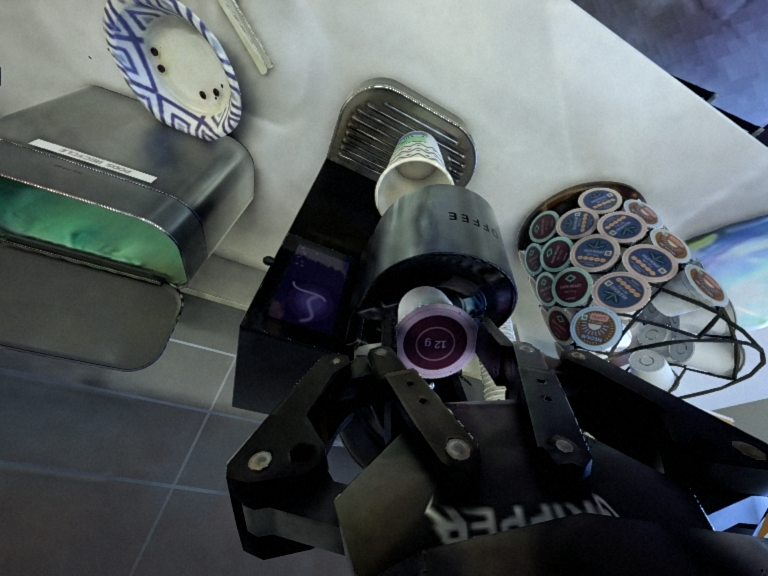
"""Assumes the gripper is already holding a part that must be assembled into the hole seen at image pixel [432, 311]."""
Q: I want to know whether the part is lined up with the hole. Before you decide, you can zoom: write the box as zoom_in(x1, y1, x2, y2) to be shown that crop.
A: zoom_in(260, 160, 500, 400)
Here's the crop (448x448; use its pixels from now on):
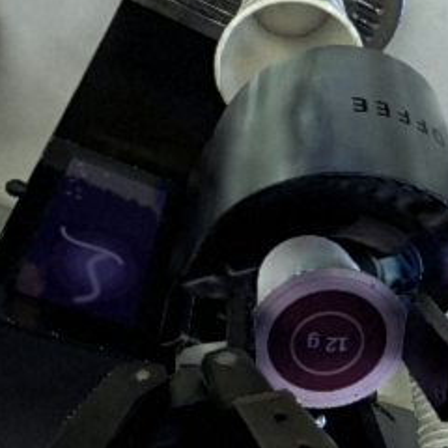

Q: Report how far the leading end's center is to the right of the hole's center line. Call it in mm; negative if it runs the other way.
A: -6.9

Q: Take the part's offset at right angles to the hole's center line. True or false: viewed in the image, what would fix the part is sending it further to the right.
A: True

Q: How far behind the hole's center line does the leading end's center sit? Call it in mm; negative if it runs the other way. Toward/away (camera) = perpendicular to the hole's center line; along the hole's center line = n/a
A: -26.8

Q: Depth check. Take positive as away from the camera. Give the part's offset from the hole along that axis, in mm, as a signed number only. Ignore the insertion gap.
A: -26.8

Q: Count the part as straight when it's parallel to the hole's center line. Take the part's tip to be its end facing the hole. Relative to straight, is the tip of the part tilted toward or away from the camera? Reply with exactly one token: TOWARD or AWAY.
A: AWAY

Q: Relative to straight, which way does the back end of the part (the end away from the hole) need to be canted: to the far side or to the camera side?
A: Far side
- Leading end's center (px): (305, 278)
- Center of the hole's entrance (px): (322, 282)
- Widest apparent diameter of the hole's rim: 124 px
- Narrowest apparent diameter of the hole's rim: 73 px
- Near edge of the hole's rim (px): (322, 242)
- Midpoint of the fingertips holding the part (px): (322, 321)
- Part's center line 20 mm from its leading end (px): (314, 304)
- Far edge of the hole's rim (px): (322, 316)
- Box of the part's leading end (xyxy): [258, 234, 352, 320]
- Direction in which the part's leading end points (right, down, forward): [-0.02, -0.38, 0.93]
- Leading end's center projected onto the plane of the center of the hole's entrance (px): (305, 243)
